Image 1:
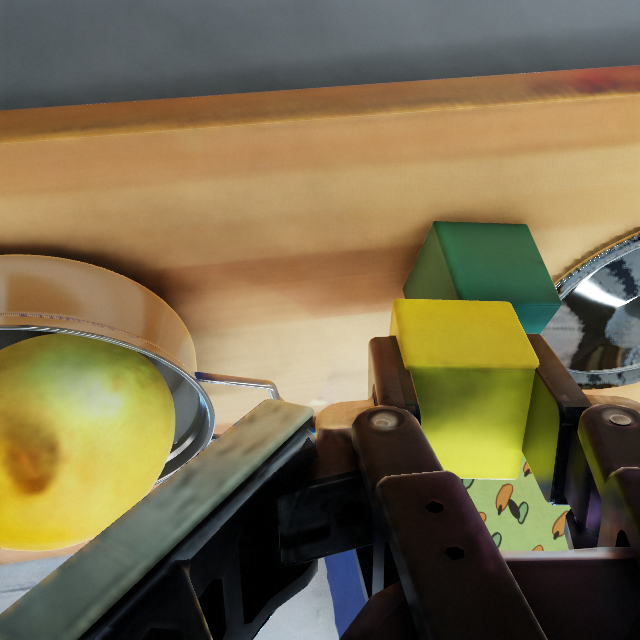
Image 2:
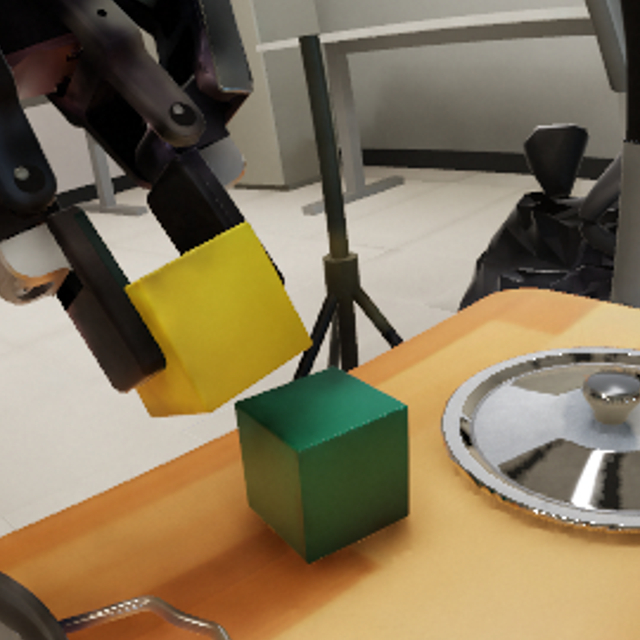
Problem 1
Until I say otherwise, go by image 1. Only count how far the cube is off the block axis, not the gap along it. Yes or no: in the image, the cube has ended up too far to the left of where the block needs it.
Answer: Yes
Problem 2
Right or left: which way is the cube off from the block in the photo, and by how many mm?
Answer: Left, 12.7 mm
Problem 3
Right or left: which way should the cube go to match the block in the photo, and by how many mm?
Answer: Right, 12.7 mm
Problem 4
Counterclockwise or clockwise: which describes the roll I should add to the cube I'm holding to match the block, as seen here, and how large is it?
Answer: Clockwise, 8°.
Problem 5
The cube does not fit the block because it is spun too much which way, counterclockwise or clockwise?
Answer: counterclockwise
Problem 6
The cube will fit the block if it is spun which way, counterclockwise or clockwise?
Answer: clockwise
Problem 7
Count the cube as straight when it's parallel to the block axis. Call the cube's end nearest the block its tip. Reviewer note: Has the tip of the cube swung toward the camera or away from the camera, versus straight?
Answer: The tip has swung 24° away from the camera.
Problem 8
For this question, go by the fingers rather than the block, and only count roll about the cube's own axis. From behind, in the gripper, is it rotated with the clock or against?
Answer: with
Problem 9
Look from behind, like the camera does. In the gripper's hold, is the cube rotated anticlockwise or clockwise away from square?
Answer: It's rotated clockwise by 3 degrees.
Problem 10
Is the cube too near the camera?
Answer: Yes
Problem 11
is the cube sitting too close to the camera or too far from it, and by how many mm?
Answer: too close to the camera, 14.7 mm
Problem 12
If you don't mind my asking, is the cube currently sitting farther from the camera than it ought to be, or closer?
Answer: closer
